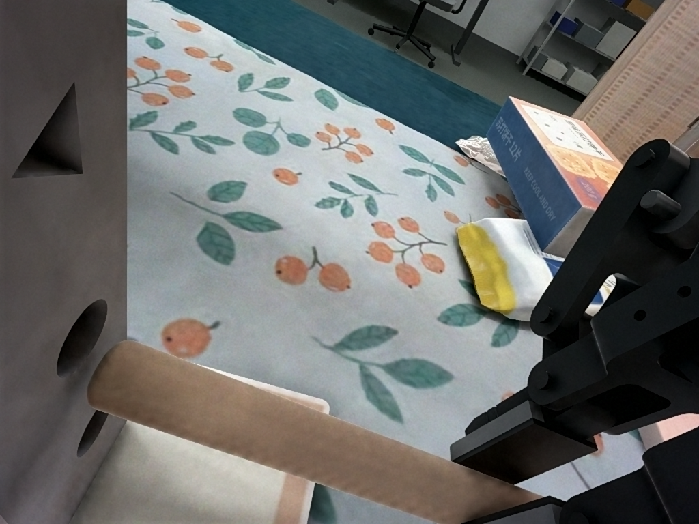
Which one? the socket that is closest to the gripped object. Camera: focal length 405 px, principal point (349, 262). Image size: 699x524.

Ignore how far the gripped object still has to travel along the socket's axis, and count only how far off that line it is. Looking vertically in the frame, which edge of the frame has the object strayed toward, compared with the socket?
The bottom edge
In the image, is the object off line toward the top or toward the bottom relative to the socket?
Toward the bottom
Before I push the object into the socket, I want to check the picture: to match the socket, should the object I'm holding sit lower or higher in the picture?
higher
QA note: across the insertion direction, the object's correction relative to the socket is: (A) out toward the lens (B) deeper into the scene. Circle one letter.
A
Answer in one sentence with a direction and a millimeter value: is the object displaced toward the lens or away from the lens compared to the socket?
It is displaced 9 mm away from the lens.
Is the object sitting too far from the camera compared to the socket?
Yes
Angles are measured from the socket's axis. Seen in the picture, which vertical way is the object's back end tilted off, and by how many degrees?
Down, 3°
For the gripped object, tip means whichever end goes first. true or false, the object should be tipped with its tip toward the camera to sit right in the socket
false
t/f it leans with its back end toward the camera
false
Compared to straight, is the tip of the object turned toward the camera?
Yes
